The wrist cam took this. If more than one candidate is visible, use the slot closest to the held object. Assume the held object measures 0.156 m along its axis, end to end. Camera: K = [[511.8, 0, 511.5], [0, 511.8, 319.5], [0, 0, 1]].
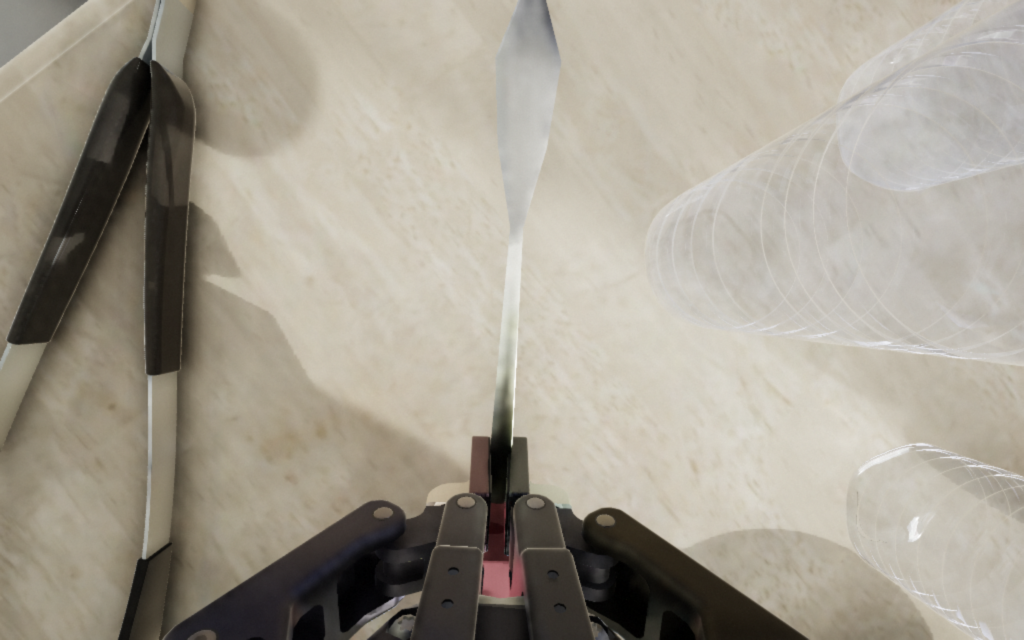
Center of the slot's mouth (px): (489,527)
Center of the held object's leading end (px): (497,502)
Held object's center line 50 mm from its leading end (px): (506,364)
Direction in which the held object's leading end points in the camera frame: [-0.07, 0.97, 0.23]
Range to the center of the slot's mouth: 19.2 cm
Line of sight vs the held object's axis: 57°
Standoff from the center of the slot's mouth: 9.4 mm
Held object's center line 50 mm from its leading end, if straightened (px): (507,371)
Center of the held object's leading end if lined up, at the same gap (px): (490,505)
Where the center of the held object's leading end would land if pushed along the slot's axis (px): (495,524)
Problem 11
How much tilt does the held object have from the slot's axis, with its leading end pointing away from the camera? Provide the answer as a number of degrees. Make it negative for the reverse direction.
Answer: -6
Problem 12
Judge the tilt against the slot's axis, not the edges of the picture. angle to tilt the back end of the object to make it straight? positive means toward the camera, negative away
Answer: +6°
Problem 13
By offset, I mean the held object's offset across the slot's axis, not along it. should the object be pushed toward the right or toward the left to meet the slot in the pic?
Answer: toward the left
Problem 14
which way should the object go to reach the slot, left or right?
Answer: left
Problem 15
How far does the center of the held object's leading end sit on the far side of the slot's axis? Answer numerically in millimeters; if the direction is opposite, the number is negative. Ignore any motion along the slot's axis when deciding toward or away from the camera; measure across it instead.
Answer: 1.6
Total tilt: 6°
